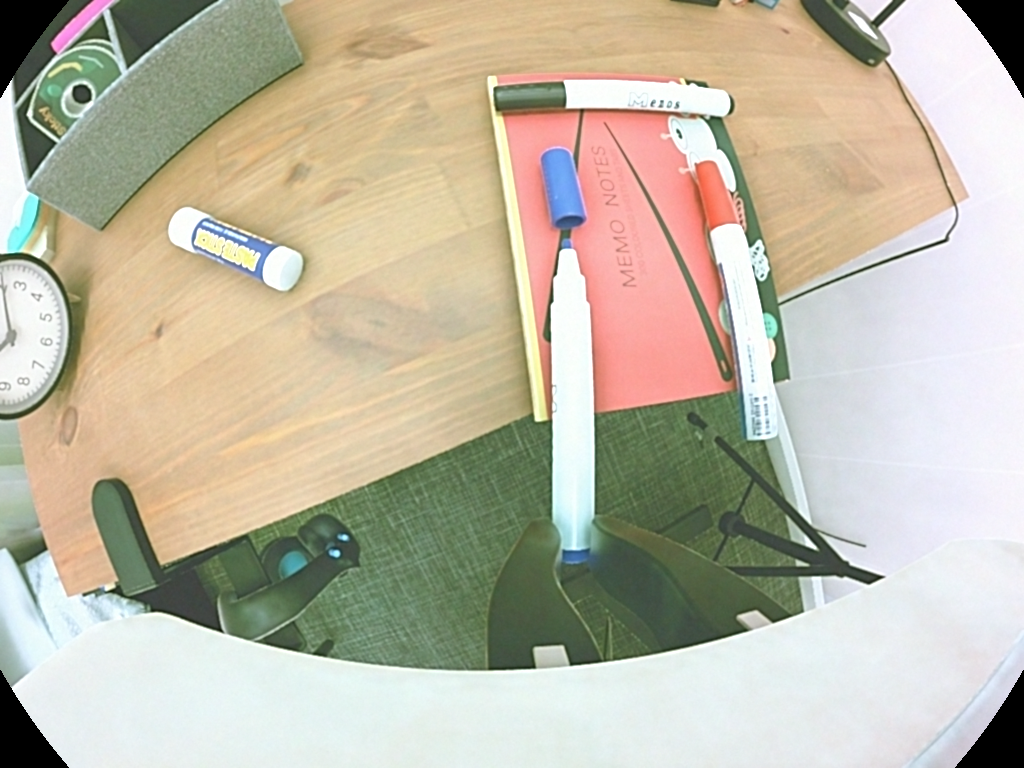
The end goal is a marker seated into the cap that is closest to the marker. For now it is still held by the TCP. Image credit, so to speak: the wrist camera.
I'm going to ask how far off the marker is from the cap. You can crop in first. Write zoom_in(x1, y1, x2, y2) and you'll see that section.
zoom_in(500, 190, 610, 300)
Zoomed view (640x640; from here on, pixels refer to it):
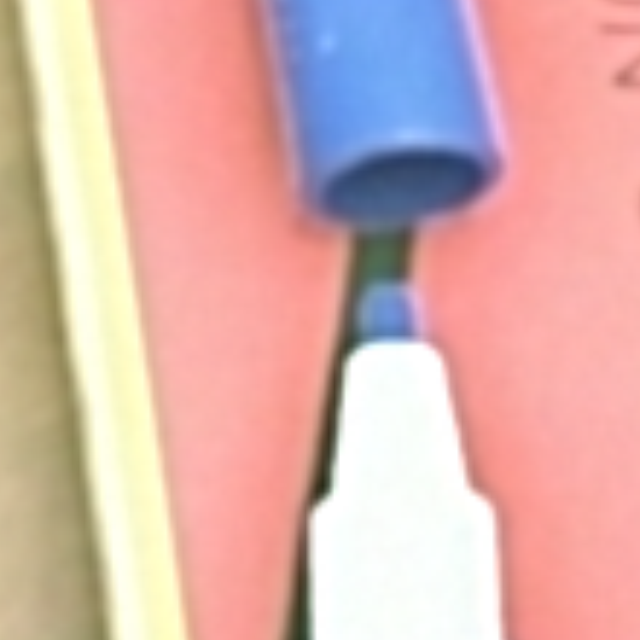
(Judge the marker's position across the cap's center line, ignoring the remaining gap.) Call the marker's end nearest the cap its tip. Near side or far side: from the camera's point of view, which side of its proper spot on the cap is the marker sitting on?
Far side
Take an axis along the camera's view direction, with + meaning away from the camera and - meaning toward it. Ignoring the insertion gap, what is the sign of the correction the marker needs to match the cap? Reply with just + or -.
-
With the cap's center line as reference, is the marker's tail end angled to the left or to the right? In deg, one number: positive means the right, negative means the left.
-6.2
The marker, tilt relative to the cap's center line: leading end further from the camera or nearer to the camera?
Further
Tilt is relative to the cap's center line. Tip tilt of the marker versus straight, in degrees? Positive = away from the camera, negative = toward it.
+7.2°
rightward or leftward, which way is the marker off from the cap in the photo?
leftward
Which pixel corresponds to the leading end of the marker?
[389, 293]
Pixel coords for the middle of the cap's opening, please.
[403, 186]
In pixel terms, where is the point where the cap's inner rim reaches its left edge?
[319, 200]
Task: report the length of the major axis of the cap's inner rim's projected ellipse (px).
171 px
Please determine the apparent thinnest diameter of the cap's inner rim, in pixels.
71 px
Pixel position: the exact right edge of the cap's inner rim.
[488, 172]
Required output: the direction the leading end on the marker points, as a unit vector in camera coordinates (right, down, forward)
[0.00, -0.99, 0.16]
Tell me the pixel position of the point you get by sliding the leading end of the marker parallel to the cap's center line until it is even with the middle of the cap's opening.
[372, 201]
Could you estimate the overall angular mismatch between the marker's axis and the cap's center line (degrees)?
9.5 degrees
